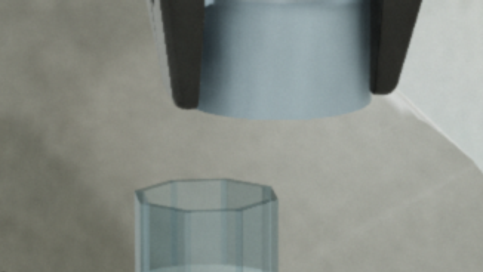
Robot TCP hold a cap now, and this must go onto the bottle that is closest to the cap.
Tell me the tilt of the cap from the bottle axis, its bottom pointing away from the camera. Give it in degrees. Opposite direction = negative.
1
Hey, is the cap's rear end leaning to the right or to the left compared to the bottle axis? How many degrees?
0°
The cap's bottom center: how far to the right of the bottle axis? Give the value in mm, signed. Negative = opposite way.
10.9
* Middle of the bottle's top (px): (205, 194)
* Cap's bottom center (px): (277, 98)
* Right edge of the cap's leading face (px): (371, 98)
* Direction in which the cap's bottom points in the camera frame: [0.01, 0.96, 0.28]
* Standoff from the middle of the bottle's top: 15.2 mm
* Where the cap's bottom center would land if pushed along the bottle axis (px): (277, 195)
